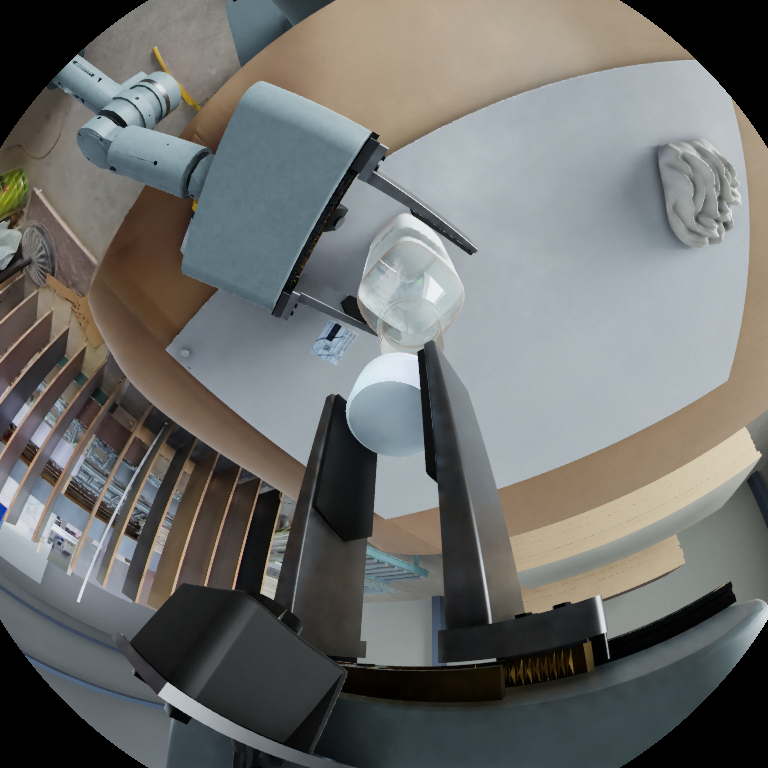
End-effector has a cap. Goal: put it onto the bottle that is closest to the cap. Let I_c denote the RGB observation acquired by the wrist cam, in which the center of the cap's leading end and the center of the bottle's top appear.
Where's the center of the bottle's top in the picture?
[412, 347]

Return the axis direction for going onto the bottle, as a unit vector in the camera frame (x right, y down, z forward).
[0.04, -0.67, 0.74]

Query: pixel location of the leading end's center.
[400, 393]

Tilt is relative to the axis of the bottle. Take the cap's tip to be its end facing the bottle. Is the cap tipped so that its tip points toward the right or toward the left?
Its tip points toward the right.

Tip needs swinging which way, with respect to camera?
Toward the camera.

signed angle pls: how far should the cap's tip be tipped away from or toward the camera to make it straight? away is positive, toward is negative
-13°

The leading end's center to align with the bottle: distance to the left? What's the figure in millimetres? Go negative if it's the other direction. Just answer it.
-6

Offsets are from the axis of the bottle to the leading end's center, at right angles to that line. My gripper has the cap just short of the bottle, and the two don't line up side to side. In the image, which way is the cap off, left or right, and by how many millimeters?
Left, 6 mm

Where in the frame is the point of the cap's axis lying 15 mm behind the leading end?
[395, 413]

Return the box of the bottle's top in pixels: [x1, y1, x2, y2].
[380, 320, 444, 372]

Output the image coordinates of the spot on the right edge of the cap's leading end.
[445, 394]

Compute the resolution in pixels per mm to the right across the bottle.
1.9

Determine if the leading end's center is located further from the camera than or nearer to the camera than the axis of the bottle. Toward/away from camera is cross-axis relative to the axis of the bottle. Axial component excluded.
Nearer

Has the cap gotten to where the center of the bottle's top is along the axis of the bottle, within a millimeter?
No

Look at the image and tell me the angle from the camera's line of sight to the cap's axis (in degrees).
32

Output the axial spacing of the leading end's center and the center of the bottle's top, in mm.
37

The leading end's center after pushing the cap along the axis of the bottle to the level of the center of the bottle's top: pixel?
[400, 343]

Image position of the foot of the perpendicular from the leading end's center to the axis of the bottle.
[415, 398]
